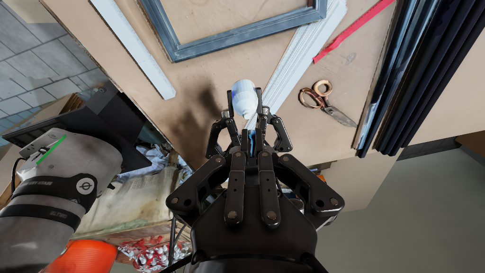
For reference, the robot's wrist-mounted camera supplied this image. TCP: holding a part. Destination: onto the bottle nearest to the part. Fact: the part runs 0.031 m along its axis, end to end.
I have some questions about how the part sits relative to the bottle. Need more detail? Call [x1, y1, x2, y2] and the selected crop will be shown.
[190, 80, 290, 180]
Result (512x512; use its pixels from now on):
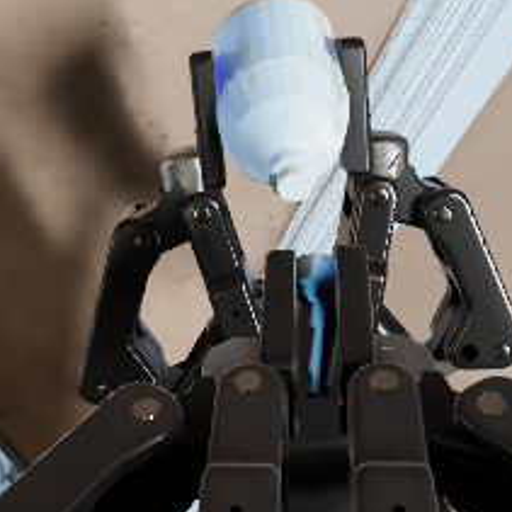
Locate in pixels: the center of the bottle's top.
[295, 187]
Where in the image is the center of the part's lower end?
[315, 269]
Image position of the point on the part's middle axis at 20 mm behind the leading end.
[312, 346]
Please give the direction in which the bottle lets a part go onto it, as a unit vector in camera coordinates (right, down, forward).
[-0.08, -0.70, 0.71]
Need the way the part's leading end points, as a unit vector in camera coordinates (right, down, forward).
[0.06, -0.85, 0.53]
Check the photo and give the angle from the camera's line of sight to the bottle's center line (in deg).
38
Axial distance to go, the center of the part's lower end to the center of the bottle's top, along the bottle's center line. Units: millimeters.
31 mm
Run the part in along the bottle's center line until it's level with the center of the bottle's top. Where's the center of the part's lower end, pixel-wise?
[301, 186]
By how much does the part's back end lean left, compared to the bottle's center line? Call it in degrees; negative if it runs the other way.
10
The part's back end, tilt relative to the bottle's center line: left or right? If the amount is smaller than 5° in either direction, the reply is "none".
Left
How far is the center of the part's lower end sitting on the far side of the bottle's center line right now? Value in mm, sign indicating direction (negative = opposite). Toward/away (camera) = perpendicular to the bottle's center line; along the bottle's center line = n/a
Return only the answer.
0
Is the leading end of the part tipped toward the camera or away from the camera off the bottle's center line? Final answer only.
Toward
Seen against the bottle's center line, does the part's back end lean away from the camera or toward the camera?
Away
